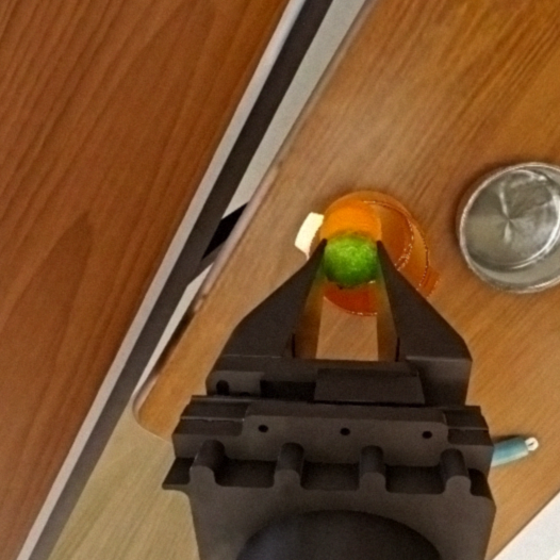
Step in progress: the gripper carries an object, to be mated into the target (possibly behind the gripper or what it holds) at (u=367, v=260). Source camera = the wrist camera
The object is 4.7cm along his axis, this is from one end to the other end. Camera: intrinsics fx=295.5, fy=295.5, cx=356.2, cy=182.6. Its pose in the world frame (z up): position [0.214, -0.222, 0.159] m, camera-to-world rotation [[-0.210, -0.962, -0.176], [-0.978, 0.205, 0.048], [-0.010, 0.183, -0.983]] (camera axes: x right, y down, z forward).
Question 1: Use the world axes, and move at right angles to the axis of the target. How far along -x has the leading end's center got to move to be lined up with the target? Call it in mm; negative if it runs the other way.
28
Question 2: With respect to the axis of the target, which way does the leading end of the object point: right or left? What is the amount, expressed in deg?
0°
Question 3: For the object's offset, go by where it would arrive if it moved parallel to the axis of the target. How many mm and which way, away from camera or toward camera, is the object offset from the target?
26 mm toward the camera.
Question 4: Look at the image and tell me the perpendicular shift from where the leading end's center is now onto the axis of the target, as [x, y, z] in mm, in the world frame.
[-28.1, -5.0, 0.0]
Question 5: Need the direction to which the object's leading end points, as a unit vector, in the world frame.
[0.13, -0.03, -0.99]
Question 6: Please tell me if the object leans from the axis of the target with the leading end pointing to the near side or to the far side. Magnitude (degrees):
Near side, 8°
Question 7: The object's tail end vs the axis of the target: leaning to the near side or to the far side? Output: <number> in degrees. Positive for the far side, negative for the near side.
8
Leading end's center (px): [351, 225]
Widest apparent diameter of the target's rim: 117 px
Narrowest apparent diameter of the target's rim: 108 px
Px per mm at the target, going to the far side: 1.4
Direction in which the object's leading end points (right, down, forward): [0.01, -0.31, 0.95]
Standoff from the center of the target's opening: 5 mm
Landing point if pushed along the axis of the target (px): [351, 223]
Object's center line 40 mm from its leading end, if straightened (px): [349, 250]
